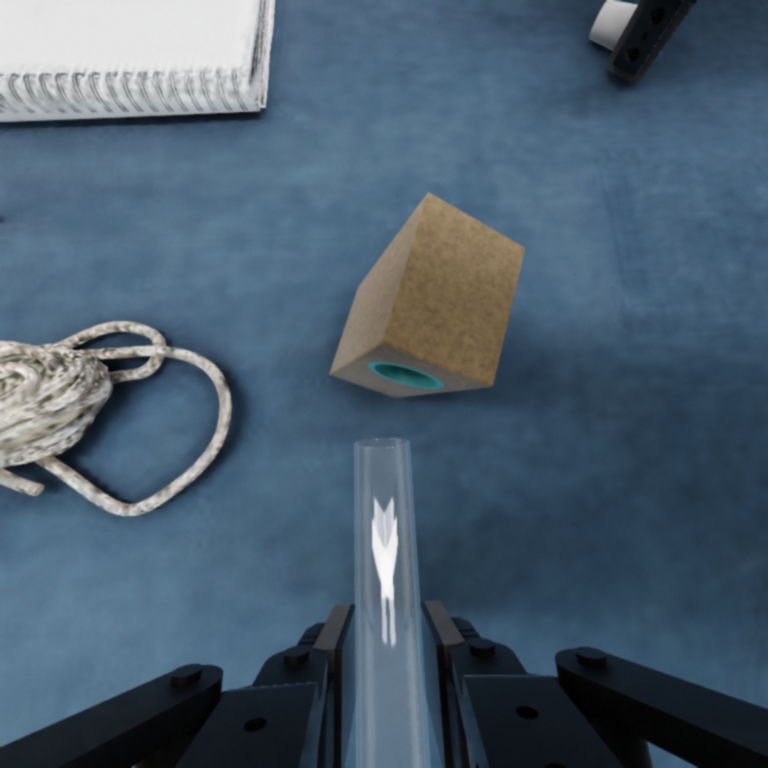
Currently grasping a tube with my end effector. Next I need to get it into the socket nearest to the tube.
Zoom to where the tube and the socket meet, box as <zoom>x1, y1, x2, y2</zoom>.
<zoom>170, 308, 630, 768</zoom>
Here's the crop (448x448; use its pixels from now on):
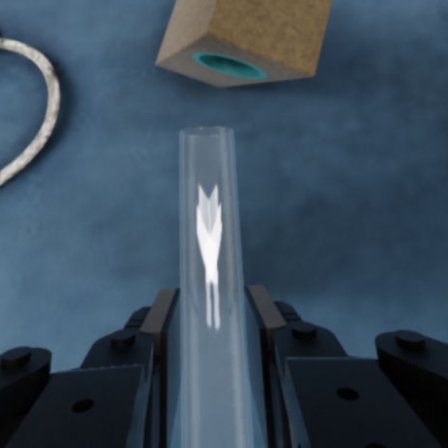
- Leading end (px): [206, 131]
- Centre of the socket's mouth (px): [229, 66]
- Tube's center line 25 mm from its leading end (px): [208, 205]
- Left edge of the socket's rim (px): [198, 57]
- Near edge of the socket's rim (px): [231, 59]
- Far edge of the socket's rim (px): [227, 72]
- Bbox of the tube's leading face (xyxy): [179, 125, 233, 135]
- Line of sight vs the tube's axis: 80°
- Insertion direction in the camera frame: [0.28, -0.94, 0.18]
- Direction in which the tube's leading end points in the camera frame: [-0.04, -0.94, 0.34]
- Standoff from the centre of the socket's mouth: 22 mm
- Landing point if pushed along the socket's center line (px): [223, 73]
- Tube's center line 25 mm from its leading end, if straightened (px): [186, 200]
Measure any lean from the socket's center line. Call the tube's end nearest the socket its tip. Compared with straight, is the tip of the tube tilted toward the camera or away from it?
The tip is tilted 10° away from the camera.
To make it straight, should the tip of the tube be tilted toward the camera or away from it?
The tip should be tilted 10° toward the camera.
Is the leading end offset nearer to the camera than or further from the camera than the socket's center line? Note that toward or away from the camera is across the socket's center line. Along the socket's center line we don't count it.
Further
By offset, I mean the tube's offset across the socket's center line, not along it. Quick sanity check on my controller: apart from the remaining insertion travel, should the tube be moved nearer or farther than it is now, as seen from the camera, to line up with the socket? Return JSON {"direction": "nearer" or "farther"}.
{"direction": "nearer"}
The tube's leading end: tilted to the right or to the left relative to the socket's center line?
Left
